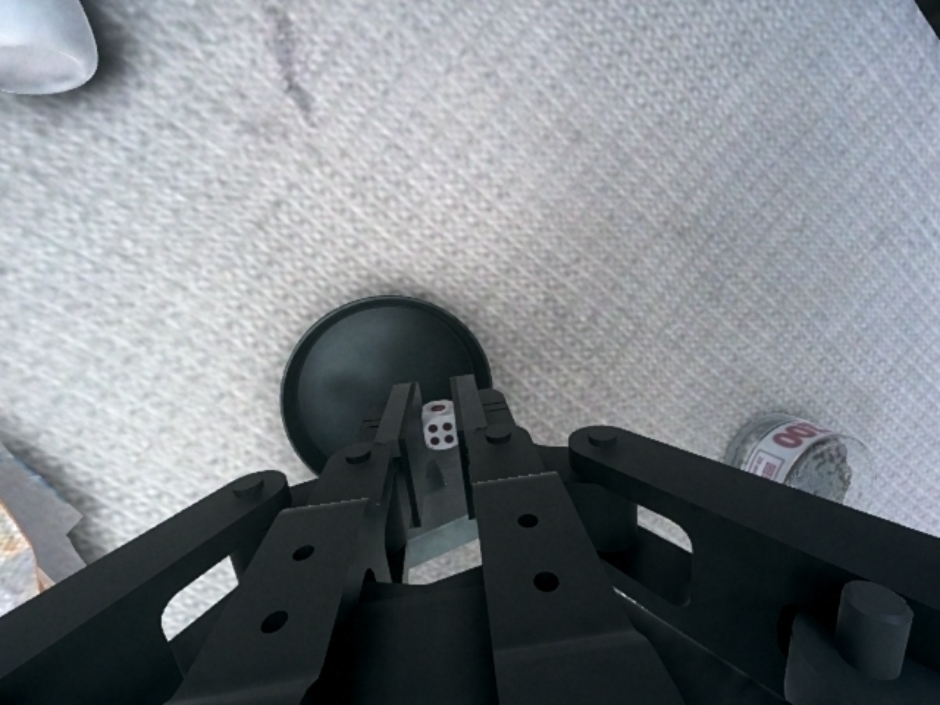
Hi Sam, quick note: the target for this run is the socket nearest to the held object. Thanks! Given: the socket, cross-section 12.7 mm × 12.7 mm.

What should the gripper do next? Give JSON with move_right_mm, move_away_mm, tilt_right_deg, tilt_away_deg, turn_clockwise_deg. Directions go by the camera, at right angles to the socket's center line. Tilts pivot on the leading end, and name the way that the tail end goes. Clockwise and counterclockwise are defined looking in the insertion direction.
{"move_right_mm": -10.1, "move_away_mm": -2.1, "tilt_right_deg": -9, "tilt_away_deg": -8, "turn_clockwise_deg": -13}
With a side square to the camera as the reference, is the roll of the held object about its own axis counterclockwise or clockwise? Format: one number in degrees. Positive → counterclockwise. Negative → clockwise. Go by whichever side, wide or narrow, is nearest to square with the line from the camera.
-3
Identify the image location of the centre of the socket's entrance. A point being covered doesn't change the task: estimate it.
(421, 479)
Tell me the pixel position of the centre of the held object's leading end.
(443, 440)
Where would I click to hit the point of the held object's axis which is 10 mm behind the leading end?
(438, 411)
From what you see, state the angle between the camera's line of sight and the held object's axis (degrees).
58
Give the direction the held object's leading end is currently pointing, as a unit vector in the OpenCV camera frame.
[0.11, 0.93, 0.35]
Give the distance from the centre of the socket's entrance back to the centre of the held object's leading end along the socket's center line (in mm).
10
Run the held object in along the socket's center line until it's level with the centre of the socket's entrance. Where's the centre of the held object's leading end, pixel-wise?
(450, 462)
